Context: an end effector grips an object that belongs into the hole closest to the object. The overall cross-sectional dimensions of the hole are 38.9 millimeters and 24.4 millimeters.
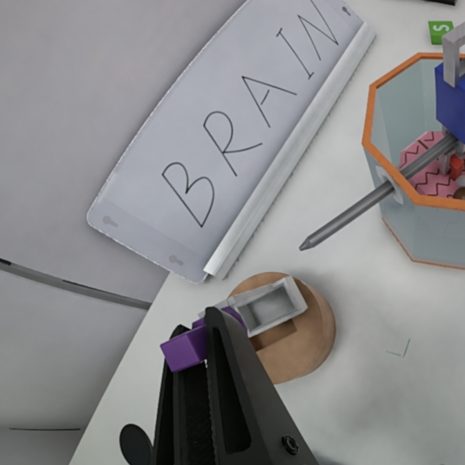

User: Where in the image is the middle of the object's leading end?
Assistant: (274, 304)
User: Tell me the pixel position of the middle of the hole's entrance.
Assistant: (265, 327)
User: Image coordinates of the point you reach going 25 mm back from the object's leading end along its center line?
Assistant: (261, 311)
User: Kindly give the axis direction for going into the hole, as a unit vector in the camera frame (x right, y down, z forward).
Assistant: [0.50, 0.36, 0.79]
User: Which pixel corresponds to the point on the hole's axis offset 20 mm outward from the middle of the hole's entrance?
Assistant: (251, 326)
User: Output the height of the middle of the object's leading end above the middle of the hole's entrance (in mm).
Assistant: 9.6
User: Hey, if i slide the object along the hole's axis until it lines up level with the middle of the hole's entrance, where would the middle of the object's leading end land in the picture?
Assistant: (279, 306)
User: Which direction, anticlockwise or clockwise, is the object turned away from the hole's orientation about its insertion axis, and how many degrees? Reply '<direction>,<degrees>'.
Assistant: clockwise,3
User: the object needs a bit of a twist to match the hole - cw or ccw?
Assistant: ccw
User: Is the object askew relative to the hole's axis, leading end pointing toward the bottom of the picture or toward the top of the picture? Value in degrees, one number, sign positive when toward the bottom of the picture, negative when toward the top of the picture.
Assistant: -15
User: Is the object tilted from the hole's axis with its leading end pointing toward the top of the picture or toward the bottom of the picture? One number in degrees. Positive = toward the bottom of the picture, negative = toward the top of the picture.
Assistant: -15
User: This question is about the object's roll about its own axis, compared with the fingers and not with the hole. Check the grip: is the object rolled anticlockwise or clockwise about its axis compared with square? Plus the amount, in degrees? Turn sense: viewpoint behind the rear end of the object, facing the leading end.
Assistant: 5° clockwise
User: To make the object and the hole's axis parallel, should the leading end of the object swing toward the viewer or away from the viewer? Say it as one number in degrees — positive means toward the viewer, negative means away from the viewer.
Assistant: +10
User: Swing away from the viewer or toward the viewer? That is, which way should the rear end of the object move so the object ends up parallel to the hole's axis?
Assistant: away
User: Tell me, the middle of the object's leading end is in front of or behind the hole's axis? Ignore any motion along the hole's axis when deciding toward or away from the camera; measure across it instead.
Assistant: in front
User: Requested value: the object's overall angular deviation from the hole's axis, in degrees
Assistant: 18
